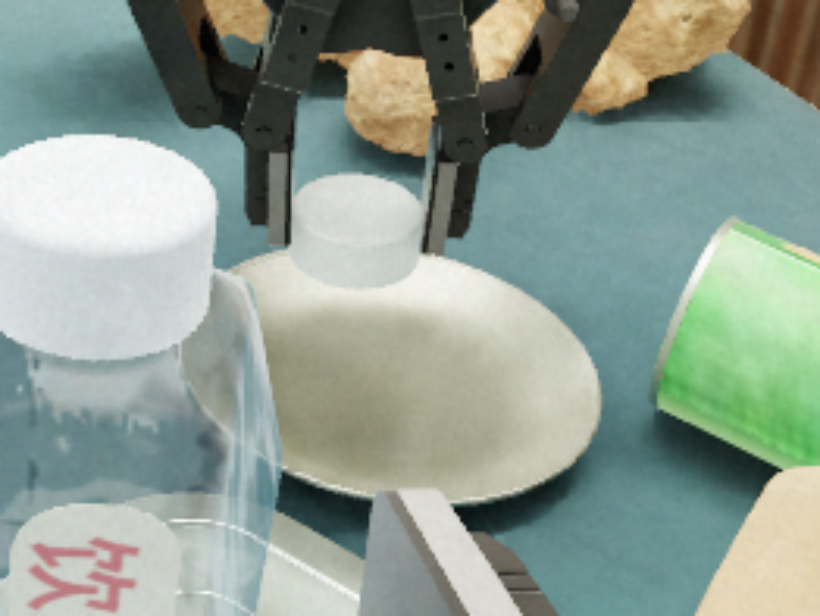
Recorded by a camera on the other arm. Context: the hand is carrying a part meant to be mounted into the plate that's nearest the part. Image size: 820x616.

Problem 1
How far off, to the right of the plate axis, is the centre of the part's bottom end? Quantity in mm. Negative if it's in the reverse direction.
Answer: -18

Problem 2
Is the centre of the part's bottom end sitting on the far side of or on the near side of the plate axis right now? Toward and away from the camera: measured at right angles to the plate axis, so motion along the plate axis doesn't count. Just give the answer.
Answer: far side

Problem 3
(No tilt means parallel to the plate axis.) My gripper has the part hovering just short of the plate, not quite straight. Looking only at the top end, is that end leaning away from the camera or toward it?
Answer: Toward the camera.

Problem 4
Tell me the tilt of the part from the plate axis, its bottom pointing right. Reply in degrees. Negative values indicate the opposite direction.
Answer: 3

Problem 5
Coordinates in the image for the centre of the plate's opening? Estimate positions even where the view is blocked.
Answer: (393, 356)

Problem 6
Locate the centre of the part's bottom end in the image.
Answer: (353, 252)

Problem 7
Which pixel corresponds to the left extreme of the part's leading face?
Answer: (288, 243)

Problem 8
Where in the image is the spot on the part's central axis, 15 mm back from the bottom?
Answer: (357, 210)

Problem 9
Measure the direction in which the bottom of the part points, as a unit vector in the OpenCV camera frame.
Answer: [0.03, 0.84, 0.54]

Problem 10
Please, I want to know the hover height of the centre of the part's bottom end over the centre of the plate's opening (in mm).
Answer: 30 mm

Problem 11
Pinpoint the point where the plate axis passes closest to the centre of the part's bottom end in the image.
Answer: (409, 275)

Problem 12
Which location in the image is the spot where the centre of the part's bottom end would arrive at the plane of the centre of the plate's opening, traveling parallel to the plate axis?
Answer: (339, 333)
